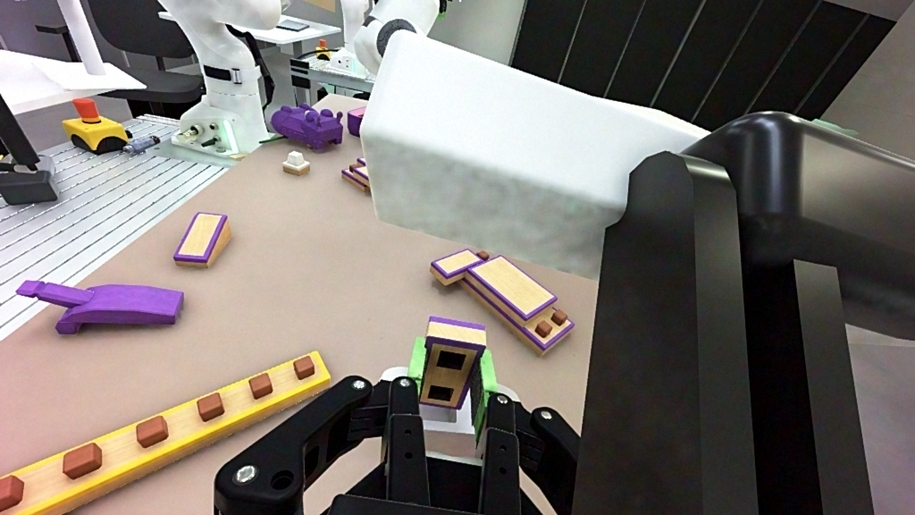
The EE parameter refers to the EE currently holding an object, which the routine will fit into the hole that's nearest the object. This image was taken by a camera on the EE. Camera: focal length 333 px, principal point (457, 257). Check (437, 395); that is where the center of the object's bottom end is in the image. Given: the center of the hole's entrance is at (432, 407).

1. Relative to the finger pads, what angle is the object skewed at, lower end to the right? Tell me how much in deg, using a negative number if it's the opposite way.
0
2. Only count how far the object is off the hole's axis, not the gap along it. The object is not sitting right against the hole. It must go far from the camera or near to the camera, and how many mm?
Far from the camera, by 7.0 mm.
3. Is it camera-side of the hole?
Yes.
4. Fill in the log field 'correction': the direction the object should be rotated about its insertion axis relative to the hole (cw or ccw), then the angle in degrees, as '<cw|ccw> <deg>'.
ccw 3
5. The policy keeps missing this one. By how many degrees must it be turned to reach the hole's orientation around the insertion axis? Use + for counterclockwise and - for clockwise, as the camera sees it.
3°
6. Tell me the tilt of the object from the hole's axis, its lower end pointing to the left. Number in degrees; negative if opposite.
0
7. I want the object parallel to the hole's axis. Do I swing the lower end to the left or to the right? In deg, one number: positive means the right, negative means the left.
0
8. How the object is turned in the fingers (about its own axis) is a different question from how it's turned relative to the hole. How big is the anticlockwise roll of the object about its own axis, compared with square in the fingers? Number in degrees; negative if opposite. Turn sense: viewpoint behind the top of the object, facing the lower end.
1
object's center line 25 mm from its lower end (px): (444, 372)
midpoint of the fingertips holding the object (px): (449, 358)
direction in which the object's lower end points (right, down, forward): [-0.21, 0.79, 0.58]
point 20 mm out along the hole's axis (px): (437, 392)
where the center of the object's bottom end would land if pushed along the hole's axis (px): (430, 417)
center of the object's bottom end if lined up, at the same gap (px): (439, 386)
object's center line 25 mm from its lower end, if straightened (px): (444, 373)
